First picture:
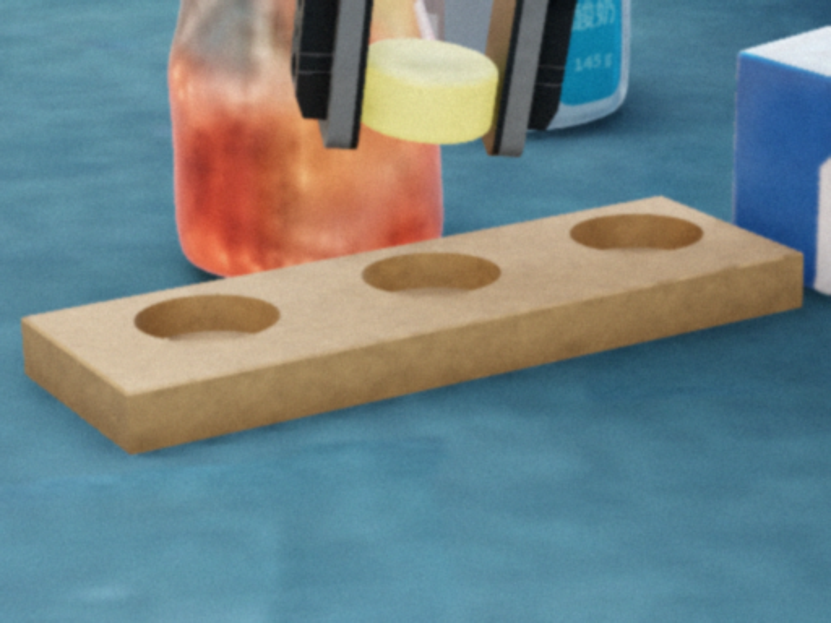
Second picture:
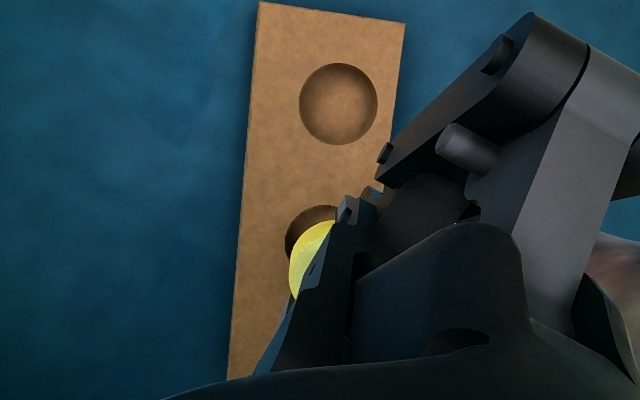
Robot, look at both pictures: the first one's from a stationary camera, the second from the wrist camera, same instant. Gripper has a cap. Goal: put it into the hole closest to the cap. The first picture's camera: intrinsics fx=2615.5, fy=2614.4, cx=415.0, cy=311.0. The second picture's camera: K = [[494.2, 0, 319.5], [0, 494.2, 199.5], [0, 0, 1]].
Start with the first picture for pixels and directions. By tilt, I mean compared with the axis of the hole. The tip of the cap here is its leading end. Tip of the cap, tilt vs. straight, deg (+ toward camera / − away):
-5°
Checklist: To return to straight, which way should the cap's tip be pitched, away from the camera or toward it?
The tip should be pitched 5° toward the camera.
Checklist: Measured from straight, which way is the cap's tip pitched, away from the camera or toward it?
The tip is pitched 5° away from the camera.
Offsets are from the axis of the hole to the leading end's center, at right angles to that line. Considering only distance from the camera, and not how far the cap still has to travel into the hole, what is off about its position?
It is too close to the camera
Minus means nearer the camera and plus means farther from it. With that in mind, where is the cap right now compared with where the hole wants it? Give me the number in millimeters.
-4.1 mm
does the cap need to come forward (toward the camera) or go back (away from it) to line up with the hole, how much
back, 4.1 mm
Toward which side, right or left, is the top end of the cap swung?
right
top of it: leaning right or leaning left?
right
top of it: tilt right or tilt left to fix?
left
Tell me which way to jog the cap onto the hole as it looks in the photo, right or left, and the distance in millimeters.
Right, 1.3 millimeters
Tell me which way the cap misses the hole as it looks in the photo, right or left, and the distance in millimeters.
Left, 1.3 millimeters
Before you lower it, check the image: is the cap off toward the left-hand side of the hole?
Yes
